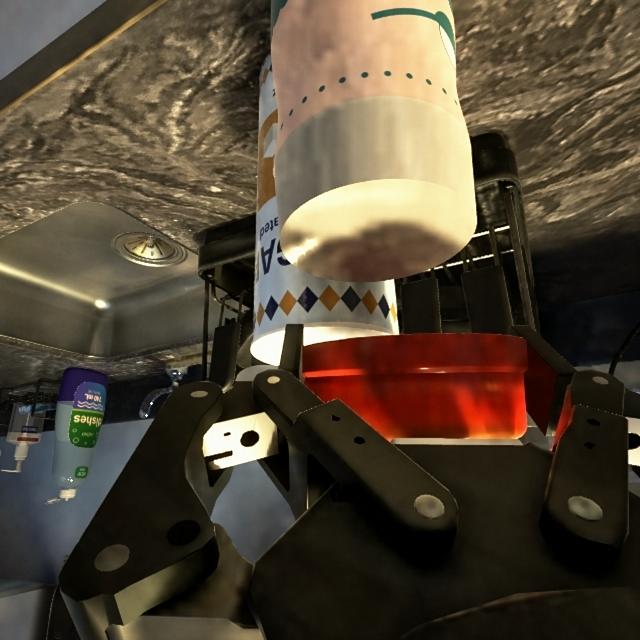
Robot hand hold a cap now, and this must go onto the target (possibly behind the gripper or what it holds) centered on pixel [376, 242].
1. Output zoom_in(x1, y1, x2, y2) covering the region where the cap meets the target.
zoom_in(200, 130, 590, 520)
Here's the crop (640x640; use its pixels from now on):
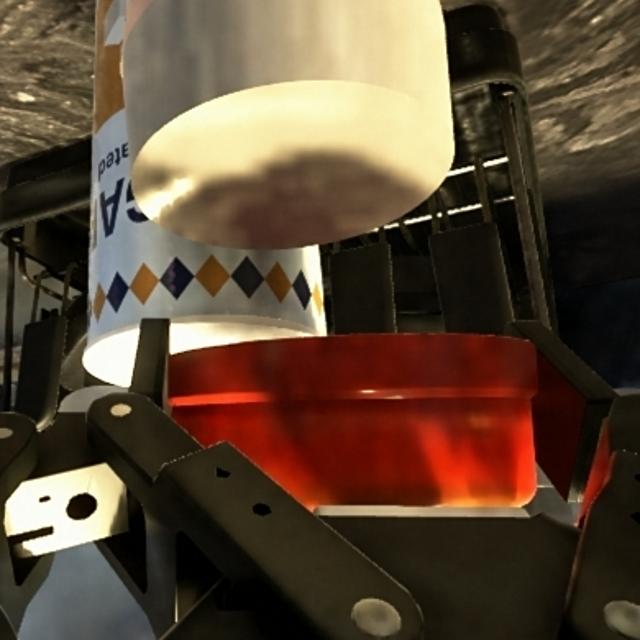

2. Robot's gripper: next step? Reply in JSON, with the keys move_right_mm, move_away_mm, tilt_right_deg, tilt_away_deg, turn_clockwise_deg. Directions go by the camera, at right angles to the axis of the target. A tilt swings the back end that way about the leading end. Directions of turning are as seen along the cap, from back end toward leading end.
{"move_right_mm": -7.4, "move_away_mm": -25.8, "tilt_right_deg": 3, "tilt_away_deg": -10, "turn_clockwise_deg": 0}
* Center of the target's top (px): [288, 183]
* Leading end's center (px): [341, 354]
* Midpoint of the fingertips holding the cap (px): [327, 343]
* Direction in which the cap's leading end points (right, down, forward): [-0.02, -0.99, 0.16]
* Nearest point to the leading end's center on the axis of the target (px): [299, 318]
